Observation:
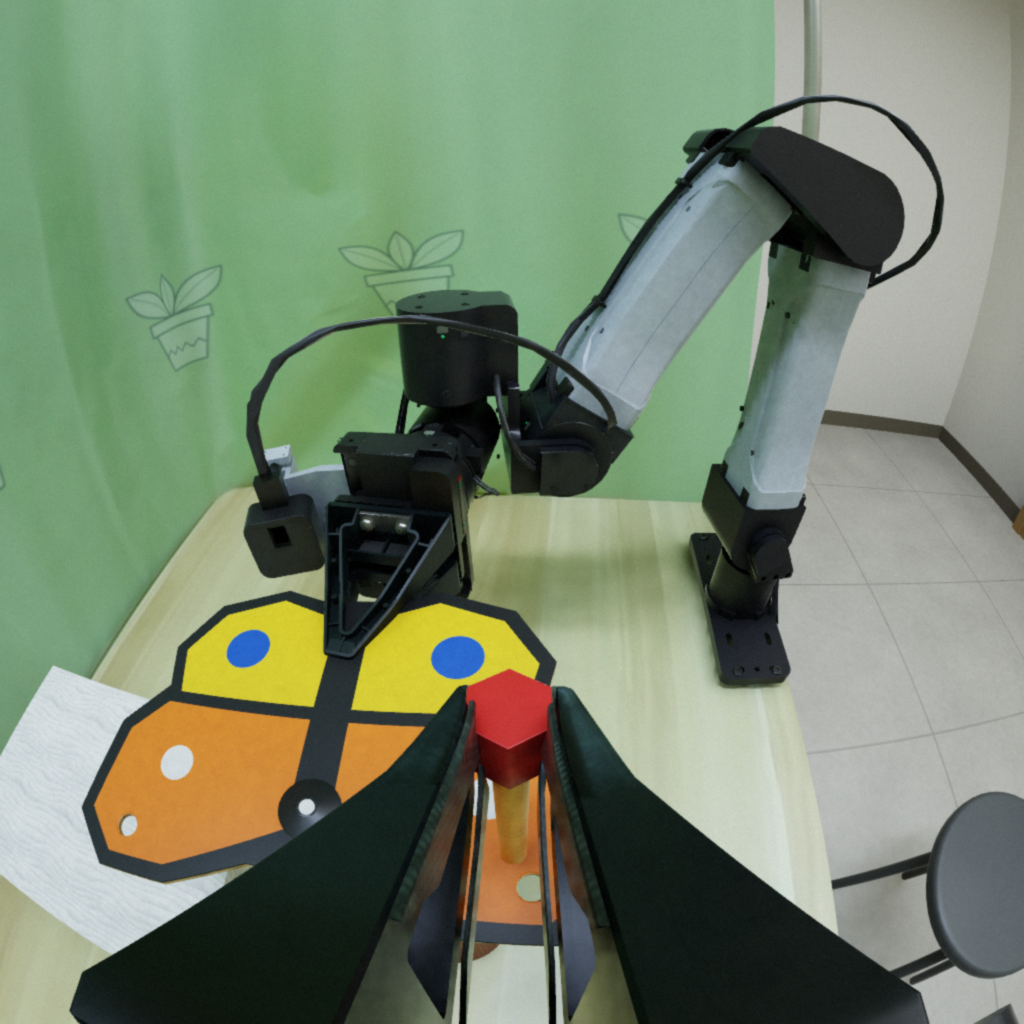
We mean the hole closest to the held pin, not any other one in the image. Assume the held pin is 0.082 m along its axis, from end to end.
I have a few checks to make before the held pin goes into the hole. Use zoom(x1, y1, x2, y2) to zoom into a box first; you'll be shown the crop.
zoom(440, 780, 590, 930)
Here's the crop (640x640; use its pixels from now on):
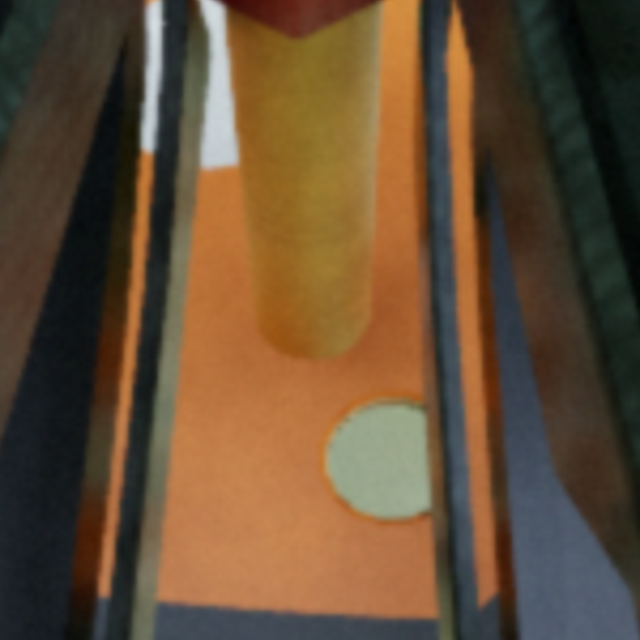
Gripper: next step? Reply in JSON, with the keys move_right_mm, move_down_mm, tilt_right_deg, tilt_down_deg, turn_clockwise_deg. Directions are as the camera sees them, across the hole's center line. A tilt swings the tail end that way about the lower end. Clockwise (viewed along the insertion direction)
{"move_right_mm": 5.5, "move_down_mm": 8.9, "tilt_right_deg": -1, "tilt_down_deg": 4, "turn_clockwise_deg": 0}
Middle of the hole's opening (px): [392, 457]
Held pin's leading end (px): [312, 315]
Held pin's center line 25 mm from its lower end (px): [308, 194]
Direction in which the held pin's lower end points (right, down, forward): [0.01, 0.83, 0.56]
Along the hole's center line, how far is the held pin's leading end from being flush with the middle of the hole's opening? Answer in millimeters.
Can't tell exactly when looking along the axis: roughly 0 to 15 mm. A look from the side would help.
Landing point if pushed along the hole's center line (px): [315, 348]
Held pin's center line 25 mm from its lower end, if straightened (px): [303, 219]
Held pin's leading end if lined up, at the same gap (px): [394, 431]
